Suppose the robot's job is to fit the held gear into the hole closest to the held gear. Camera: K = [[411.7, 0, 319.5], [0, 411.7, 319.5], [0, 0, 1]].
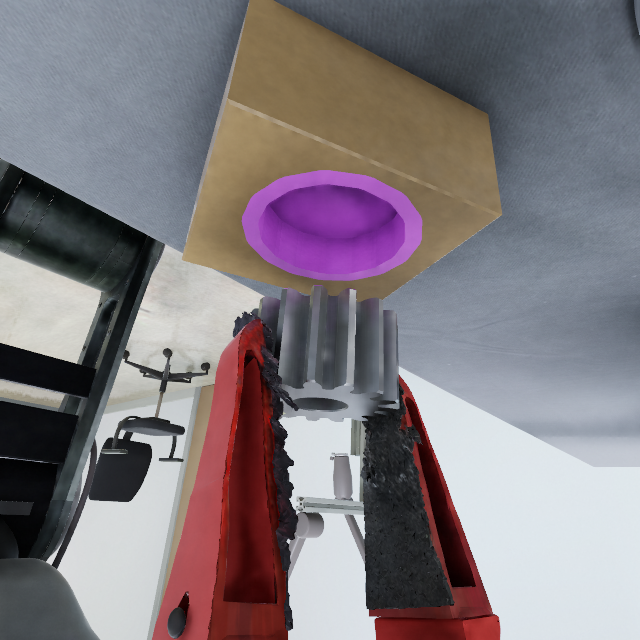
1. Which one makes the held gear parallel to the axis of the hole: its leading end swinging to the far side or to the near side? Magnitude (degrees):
1.2° to the near side

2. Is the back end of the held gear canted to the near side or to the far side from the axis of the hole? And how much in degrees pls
1.2° to the near side

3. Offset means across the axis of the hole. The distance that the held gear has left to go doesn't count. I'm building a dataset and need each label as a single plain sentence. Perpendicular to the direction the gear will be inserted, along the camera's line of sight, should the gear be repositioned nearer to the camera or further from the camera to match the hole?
It should be repositioned nearer to the camera.

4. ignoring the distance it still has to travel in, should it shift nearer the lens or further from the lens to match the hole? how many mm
nearer the lens, 7.1 mm
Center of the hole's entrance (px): [331, 236]
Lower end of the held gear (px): [324, 320]
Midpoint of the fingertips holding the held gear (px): [316, 355]
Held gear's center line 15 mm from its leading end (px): [321, 369]
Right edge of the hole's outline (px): [404, 241]
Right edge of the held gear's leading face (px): [397, 325]
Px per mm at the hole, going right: 3.3
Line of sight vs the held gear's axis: 64.7°

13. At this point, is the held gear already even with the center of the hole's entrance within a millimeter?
No
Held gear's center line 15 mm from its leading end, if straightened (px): [321, 370]
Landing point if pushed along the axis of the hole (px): [329, 249]
